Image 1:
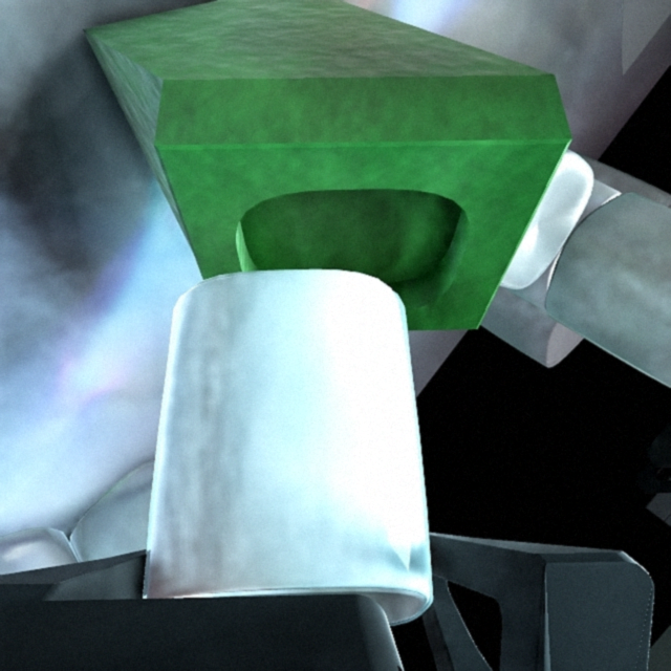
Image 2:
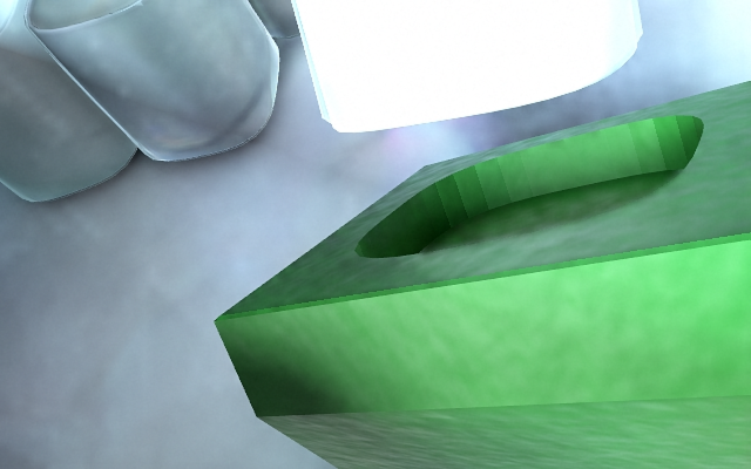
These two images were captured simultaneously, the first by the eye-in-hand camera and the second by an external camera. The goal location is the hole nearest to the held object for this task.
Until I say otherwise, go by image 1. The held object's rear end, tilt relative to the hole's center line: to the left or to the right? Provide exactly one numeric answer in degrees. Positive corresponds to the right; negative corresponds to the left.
0
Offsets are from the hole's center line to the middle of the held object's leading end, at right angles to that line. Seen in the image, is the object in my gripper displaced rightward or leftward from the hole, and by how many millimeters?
Leftward, 21 mm
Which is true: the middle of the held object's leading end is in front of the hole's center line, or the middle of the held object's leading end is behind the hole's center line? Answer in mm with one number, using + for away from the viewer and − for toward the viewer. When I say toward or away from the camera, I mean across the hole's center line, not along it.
11
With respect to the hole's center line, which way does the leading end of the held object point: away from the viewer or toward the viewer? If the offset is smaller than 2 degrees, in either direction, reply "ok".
Away
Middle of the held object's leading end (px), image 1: (293, 335)
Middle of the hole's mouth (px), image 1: (351, 263)
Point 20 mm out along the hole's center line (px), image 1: (353, 313)
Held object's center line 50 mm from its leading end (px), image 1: (292, 474)
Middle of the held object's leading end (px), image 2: (485, 87)
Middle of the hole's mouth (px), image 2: (526, 181)
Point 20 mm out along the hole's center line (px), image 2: (500, 101)
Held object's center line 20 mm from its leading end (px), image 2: (469, 9)
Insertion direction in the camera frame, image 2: [0.35, 0.91, 0.23]
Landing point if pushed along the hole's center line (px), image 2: (511, 165)
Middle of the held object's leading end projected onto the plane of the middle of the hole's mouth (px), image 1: (293, 281)
